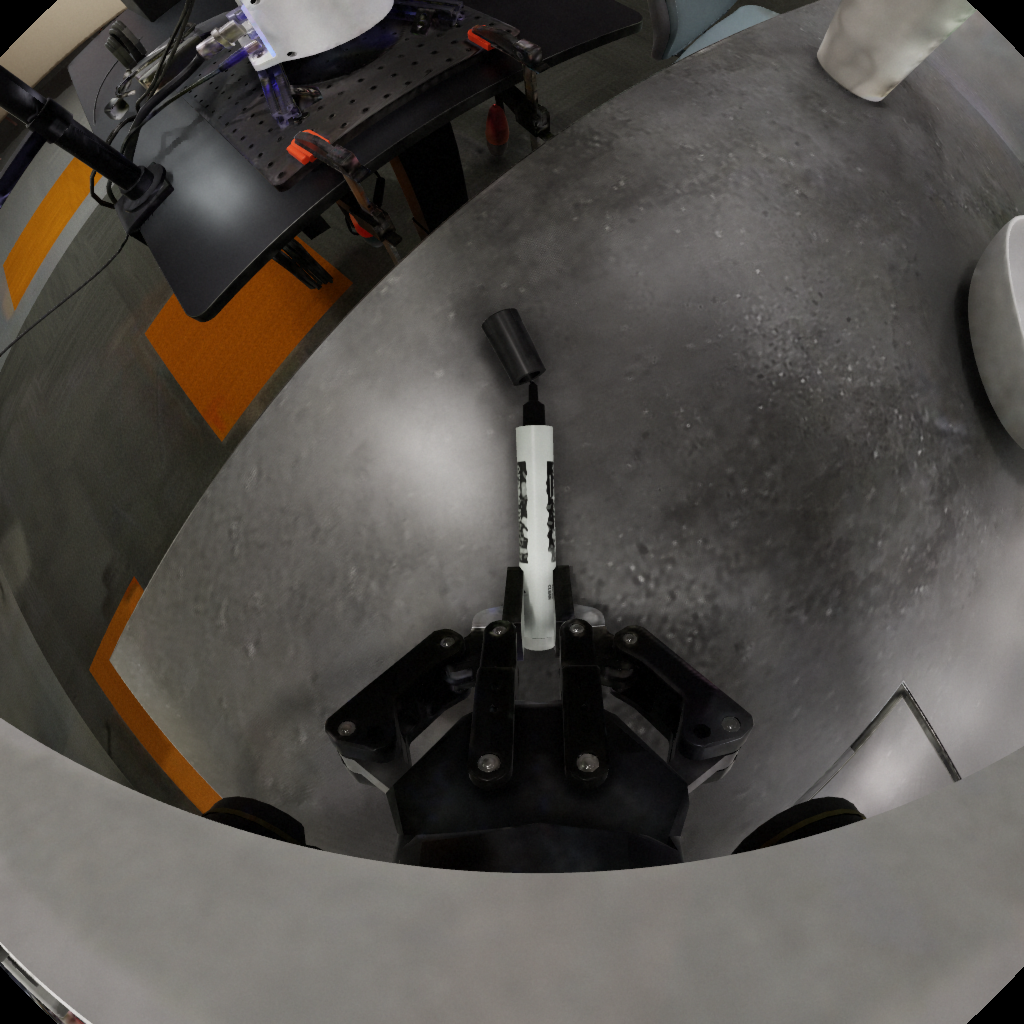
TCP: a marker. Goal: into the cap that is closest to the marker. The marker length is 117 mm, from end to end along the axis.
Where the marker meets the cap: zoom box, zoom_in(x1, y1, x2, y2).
zoom_in(510, 330, 610, 430)
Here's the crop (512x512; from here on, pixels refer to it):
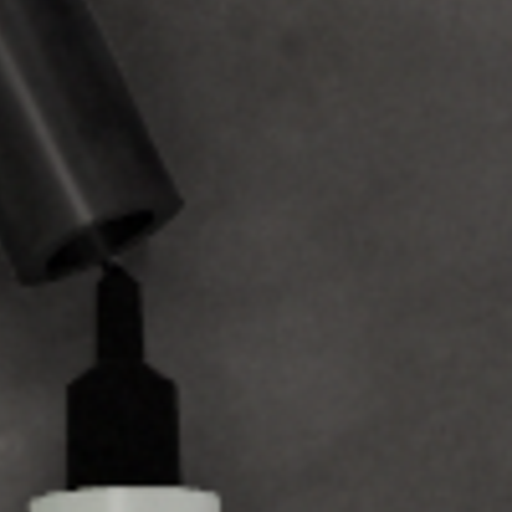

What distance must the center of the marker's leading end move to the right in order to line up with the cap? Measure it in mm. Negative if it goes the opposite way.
-0.4

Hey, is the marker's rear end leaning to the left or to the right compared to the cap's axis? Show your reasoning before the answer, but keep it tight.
Leading end at (117, 261)
10 mm back along its center line: (120, 374)
If it were straight, that would be at (168, 363)
The difference has a component of 47.9 px to the left
At about 11.72 px/mm, that's 47.9 / 11.72 = 4.1 mm
Its rear end leans asin(4.1 / 10) = 24° that way, so its leading end points to the right
=> Left
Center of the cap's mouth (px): (100, 240)
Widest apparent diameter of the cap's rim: 121 px
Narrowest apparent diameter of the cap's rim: 28 px
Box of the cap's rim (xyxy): [45, 210, 154, 270]
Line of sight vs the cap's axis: 77°
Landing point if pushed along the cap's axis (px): (102, 233)
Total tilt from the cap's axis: 24°
